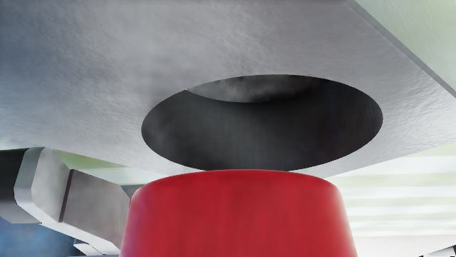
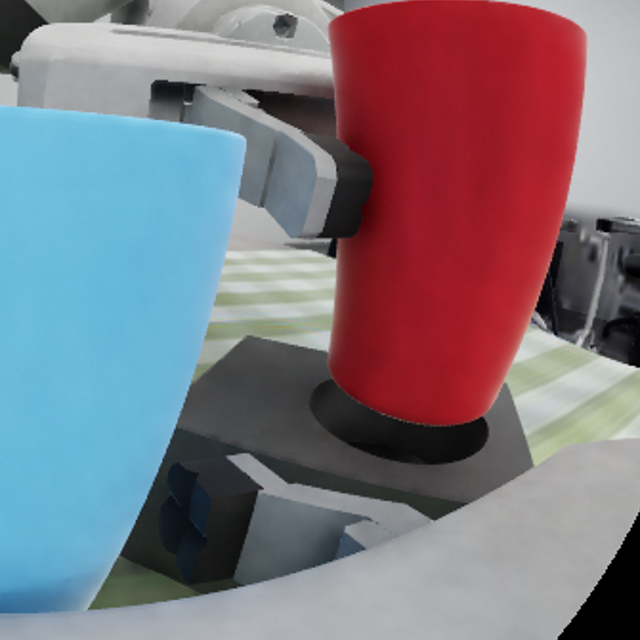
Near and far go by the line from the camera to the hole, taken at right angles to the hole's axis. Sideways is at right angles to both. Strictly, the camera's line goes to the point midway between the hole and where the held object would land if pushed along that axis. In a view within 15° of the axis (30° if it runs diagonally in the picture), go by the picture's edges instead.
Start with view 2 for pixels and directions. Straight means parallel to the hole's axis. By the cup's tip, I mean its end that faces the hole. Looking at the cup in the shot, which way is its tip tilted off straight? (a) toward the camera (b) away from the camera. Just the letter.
b
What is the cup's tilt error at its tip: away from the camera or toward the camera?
The tip is off by 2° away from the camera.
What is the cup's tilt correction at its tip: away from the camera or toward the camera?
The tip needs 2° toward the camera.
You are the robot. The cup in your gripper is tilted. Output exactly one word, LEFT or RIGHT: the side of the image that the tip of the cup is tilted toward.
LEFT
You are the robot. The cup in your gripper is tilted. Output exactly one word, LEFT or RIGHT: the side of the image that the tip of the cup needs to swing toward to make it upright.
RIGHT
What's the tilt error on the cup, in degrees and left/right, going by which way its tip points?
2° left
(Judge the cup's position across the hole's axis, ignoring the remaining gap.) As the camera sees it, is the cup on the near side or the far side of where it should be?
the near side
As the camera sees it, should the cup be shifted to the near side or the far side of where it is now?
the far side
